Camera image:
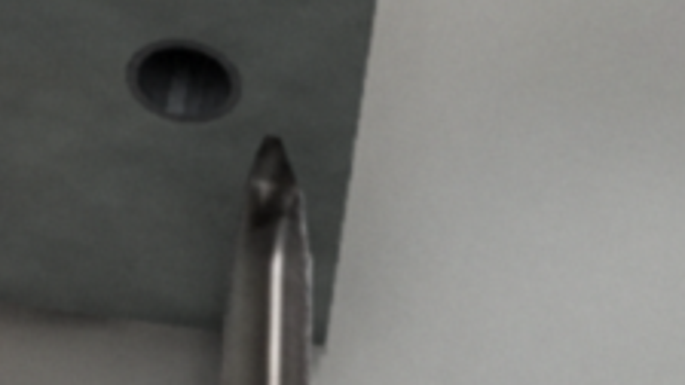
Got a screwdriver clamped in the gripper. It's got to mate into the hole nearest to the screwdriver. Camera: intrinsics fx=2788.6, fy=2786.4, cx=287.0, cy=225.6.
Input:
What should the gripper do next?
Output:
Swing the screwdriver's tail end 5 degrees left and 5 degrees farther from the camera, pivoting on its leading end. Shift the screwdriver 6.2 mm left and 0.9 mm closer to the camera. Then slide it straight in.
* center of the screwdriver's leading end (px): (271, 142)
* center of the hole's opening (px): (183, 81)
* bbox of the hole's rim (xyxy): [136, 47, 231, 115]
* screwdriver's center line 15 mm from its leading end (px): (268, 308)
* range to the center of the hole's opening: 18.0 cm
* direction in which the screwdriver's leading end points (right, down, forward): [0.01, -0.69, 0.73]
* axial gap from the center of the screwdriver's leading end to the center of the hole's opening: 3.0 mm
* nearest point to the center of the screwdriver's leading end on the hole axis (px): (177, 114)
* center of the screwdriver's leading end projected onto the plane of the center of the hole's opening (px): (276, 108)
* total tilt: 7 degrees
